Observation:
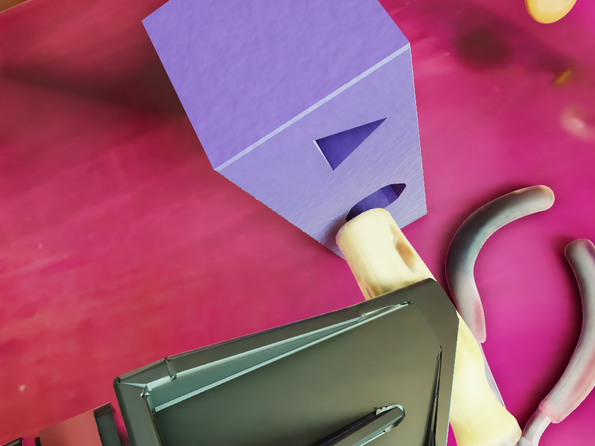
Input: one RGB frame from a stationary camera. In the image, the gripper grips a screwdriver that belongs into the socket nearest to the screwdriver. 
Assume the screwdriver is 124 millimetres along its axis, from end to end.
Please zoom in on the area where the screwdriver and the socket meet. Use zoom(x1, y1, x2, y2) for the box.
zoom(180, 80, 520, 420)
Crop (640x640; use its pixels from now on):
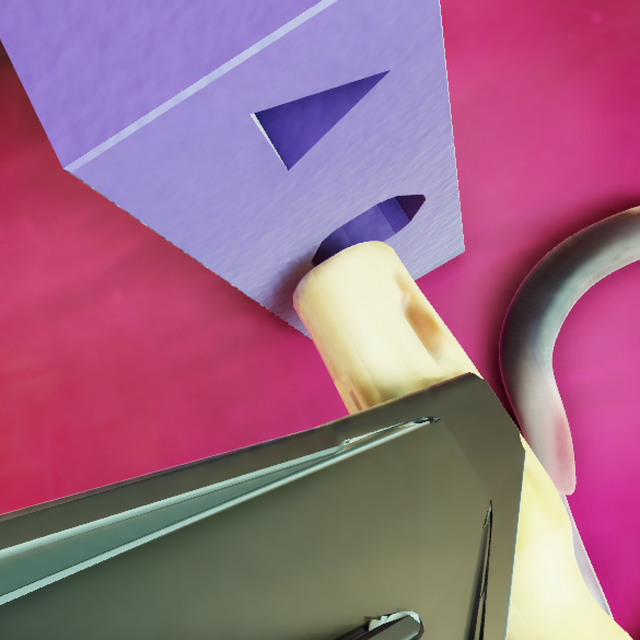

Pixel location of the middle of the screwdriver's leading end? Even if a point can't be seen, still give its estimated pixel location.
[337, 268]

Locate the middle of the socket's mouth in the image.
[367, 231]

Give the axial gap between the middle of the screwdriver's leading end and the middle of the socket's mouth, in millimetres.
3.4

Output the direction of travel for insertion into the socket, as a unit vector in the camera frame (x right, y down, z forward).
[-0.45, -0.83, 0.33]

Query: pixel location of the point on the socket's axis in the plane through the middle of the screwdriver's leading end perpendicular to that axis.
[378, 249]

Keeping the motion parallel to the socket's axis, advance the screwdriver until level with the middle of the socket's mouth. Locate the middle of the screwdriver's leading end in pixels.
[326, 250]

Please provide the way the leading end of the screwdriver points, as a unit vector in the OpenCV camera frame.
[-0.46, -0.83, 0.32]

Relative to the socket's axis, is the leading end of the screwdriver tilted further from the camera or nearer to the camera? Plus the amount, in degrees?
0.7° nearer

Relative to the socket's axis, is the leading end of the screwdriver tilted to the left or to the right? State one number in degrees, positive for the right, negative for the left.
-0.5

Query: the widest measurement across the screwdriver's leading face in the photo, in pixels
111

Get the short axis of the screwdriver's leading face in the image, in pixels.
28

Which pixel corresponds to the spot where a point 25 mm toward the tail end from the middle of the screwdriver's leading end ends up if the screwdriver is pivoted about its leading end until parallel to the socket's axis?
[420, 410]

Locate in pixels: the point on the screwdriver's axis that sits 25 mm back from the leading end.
[422, 409]

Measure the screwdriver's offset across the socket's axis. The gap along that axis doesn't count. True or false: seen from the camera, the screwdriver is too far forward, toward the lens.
True

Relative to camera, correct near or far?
Far

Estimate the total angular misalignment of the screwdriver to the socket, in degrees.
0.8
